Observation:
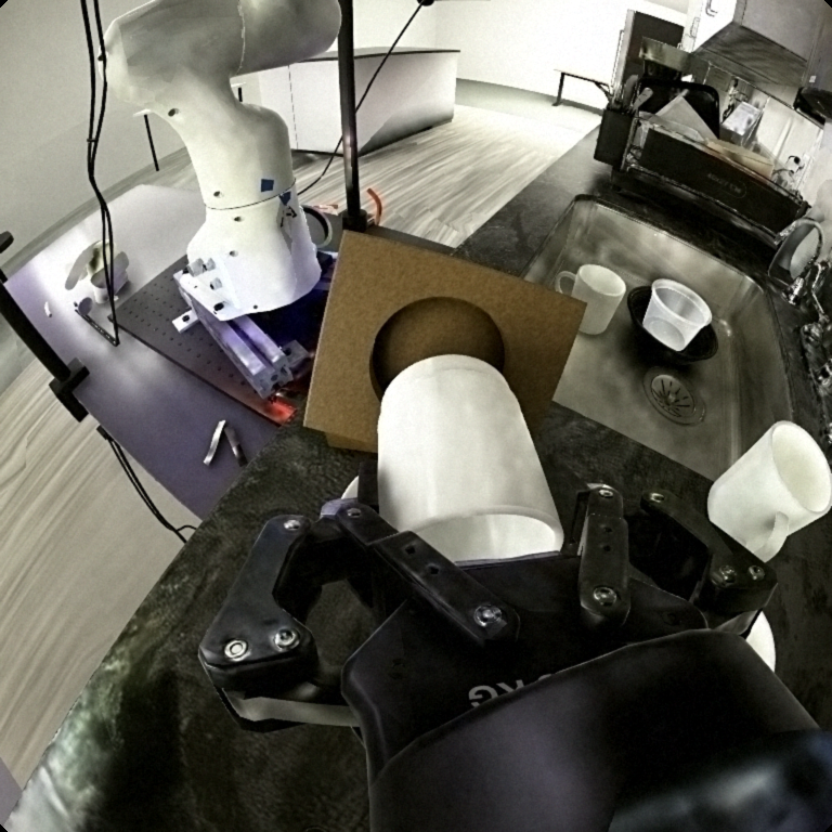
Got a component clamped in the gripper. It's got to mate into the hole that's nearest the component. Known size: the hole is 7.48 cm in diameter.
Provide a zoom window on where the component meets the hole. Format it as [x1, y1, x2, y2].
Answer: [250, 170, 710, 630]
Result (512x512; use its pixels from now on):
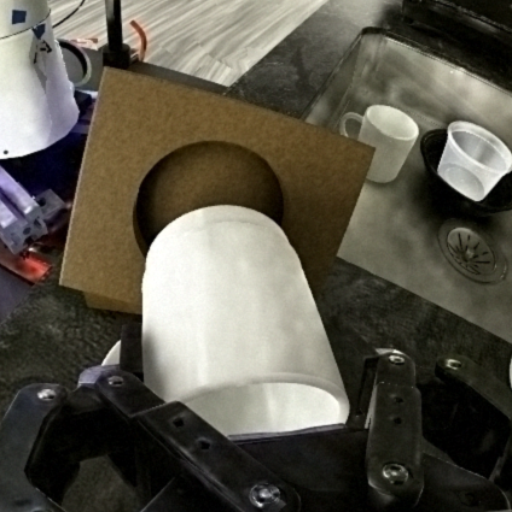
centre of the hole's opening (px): (212, 220)
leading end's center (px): (218, 264)
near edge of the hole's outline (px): (196, 142)
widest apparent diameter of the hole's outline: 159 px
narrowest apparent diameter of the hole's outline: 151 px
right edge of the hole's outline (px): (290, 205)
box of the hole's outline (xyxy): [132, 140, 290, 292]
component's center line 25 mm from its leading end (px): (226, 303)
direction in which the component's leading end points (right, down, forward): [-0.06, -0.67, 0.74]
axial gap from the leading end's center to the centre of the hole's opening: 12 mm
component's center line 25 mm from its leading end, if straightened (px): (223, 287)
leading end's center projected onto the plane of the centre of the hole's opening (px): (217, 254)
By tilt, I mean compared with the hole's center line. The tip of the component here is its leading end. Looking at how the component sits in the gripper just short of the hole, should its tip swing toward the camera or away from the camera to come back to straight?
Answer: Its tip should swing 19° away from the camera.
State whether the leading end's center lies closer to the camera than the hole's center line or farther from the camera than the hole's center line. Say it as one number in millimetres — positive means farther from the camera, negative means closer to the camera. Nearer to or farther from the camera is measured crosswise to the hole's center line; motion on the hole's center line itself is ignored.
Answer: +17
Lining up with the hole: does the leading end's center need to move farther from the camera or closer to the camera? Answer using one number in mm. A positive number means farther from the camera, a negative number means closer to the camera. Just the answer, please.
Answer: -17
